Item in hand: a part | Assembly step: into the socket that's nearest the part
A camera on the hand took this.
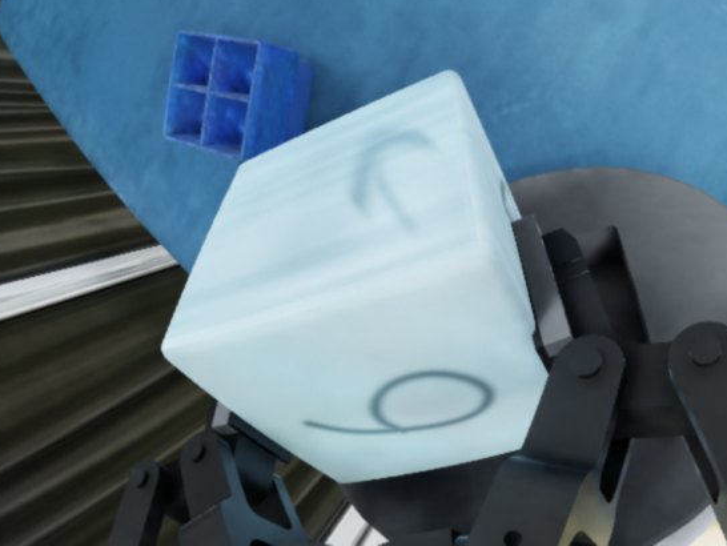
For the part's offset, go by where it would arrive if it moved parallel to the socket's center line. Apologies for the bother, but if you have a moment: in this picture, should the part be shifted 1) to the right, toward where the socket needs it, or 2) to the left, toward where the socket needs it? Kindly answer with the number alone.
1

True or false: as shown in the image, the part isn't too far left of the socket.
False

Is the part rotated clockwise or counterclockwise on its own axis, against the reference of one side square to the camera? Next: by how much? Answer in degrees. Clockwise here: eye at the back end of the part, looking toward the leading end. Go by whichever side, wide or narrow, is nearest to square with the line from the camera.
25 degrees clockwise

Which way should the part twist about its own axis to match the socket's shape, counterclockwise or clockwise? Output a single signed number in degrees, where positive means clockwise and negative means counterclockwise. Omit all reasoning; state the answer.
7

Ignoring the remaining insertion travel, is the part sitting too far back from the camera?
No.

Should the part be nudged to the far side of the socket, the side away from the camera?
Yes
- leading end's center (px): (446, 361)
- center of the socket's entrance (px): (532, 325)
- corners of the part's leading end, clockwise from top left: (353, 307), (532, 247), (584, 432), (341, 486)
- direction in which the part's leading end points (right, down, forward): [0.40, 0.77, 0.50]
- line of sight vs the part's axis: 39 degrees
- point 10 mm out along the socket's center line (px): (524, 308)
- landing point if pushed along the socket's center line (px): (464, 385)
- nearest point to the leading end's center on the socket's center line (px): (519, 297)
